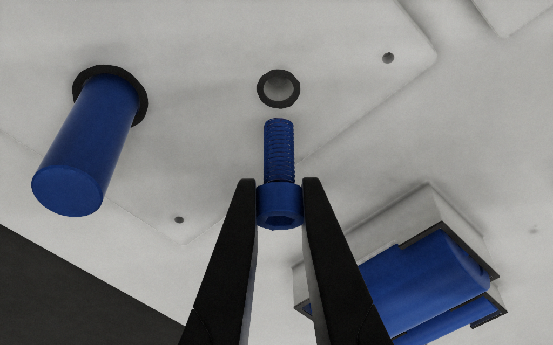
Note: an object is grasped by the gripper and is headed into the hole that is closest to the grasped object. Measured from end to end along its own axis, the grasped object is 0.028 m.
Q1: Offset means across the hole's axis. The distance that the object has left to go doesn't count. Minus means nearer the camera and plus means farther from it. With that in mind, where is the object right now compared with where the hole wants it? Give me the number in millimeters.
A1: +2 mm
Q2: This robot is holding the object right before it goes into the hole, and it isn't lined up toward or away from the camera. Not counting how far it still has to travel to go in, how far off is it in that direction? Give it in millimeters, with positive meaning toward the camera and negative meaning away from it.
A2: -2 mm
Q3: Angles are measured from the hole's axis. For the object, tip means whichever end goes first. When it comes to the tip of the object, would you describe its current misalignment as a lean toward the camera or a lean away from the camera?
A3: Toward
